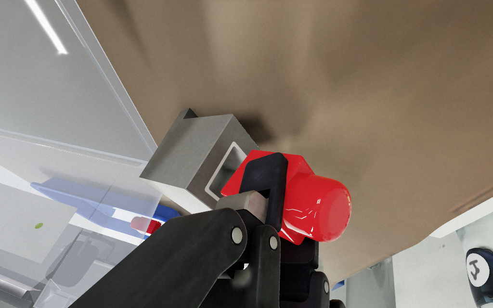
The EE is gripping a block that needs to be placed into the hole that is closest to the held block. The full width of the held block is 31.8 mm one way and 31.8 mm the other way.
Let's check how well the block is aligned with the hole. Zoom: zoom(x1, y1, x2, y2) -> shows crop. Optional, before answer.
zoom(140, 18, 430, 308)
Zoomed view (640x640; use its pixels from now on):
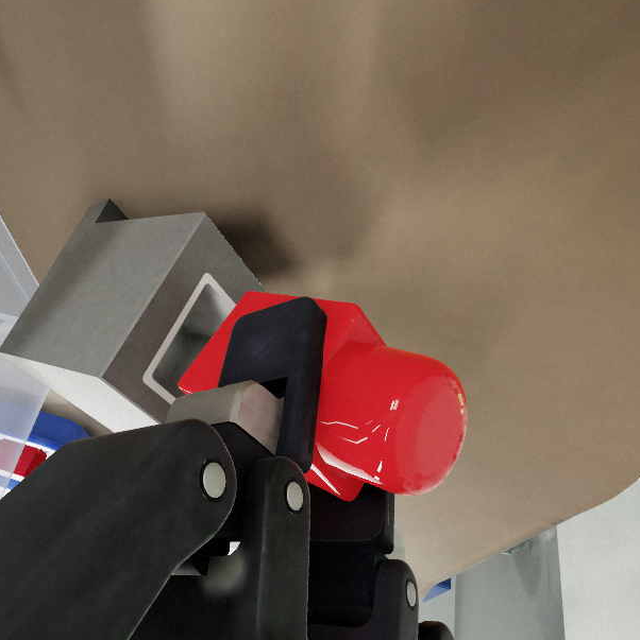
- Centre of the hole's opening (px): (212, 358)
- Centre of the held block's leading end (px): (247, 371)
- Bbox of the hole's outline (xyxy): [150, 281, 262, 432]
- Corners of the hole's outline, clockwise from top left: (207, 281), (262, 343), (216, 432), (150, 376)
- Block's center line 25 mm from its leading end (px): (314, 392)
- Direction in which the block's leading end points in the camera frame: [-0.60, -0.09, 0.80]
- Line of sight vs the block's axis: 40.2 degrees
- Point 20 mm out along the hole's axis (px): (263, 367)
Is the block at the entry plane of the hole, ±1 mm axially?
No
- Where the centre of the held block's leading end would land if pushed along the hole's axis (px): (202, 363)
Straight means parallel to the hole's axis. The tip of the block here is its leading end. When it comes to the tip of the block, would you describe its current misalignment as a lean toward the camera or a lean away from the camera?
Away
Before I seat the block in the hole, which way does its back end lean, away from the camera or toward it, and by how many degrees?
Toward the camera, by 9.6 degrees.
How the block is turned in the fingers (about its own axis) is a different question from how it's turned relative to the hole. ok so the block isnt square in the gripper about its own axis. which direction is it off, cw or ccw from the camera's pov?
cw
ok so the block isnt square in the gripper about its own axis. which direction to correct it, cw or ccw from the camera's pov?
ccw
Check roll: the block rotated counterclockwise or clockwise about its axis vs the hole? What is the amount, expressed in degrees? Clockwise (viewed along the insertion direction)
3.0 degrees clockwise
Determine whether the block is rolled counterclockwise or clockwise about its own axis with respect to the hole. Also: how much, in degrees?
3.0 degrees clockwise
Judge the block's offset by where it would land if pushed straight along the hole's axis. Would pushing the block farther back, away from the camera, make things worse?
No
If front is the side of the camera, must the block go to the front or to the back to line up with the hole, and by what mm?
To the back, 3.7 mm.
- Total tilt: 10.7 degrees
